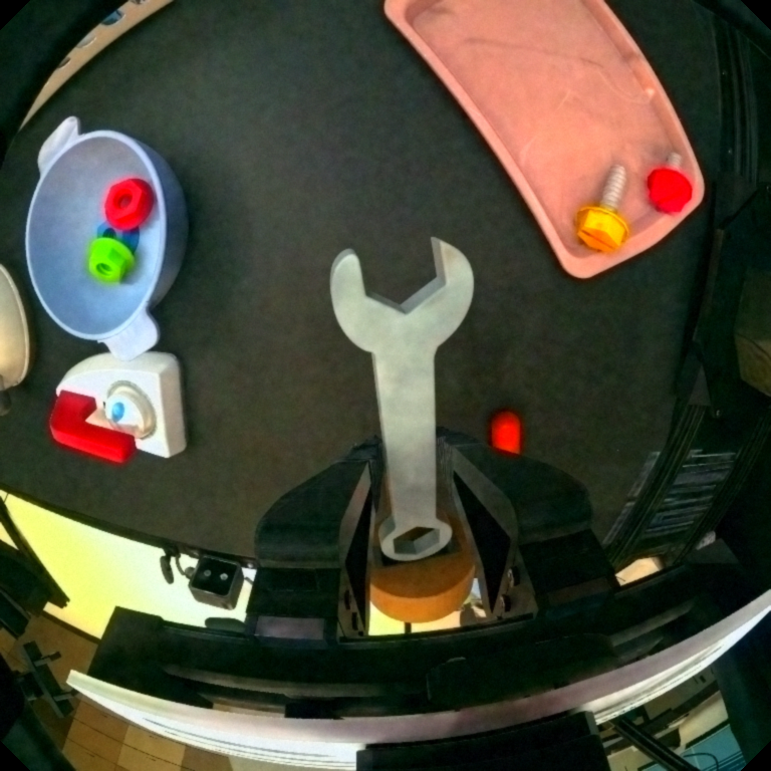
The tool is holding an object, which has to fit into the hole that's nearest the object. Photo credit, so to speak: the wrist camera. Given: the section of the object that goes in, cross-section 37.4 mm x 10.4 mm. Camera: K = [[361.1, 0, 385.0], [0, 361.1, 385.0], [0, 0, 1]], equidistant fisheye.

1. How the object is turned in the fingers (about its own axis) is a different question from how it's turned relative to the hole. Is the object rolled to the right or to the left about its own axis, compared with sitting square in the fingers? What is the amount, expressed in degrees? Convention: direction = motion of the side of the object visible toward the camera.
Right, 8 deg
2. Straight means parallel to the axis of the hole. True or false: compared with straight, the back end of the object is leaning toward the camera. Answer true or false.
true
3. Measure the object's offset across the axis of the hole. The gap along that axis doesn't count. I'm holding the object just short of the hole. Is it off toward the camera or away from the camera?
It's off toward the camera.
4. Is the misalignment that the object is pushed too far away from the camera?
No
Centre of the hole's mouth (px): (416, 549)
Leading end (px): (416, 552)
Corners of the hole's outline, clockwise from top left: (379, 547), (447, 532), (455, 550), (382, 566)
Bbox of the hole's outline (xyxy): [379, 532, 455, 566]
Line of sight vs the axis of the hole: 39 deg
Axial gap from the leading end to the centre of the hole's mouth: 3 mm
